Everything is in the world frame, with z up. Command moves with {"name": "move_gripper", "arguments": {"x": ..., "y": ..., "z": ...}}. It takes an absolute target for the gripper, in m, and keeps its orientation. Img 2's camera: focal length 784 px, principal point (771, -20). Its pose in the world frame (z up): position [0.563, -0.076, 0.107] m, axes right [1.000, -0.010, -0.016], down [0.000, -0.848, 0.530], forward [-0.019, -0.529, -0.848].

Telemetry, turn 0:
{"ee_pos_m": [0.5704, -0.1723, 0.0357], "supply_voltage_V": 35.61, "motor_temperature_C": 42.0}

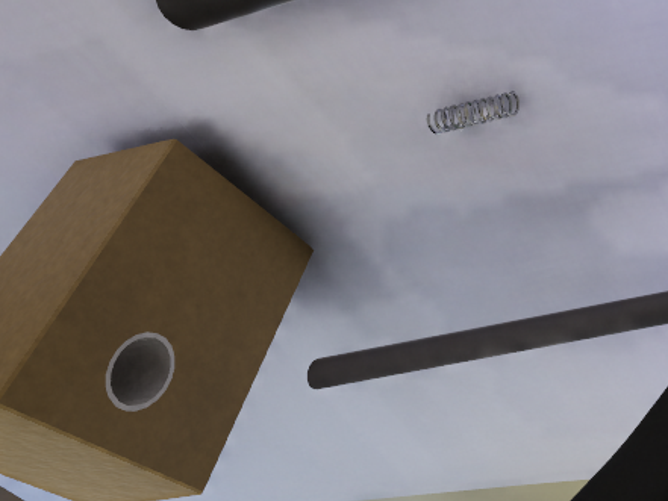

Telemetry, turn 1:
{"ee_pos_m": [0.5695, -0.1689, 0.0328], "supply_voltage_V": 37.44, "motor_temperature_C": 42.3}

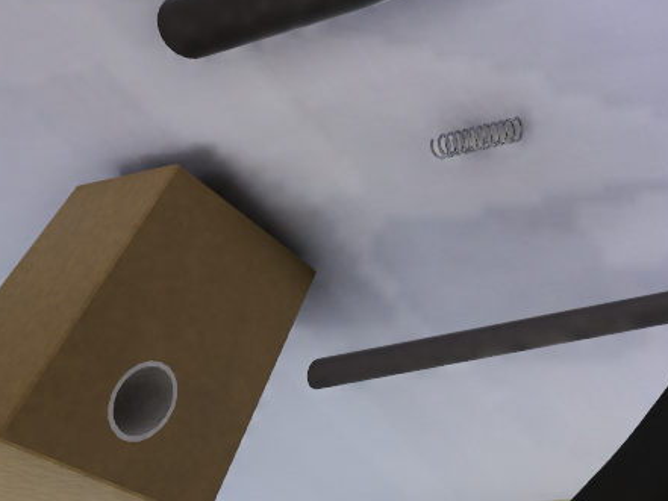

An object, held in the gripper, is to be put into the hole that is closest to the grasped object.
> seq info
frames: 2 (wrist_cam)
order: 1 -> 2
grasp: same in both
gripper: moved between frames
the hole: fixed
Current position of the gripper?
[0.5695, -0.1689, 0.0328]

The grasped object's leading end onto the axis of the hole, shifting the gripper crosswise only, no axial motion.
{"name": "move_gripper", "arguments": {"x": 0.5691, "y": -0.1675, "z": 0.0336}}

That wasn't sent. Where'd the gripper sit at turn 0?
[0.5704, -0.1723, 0.0357]
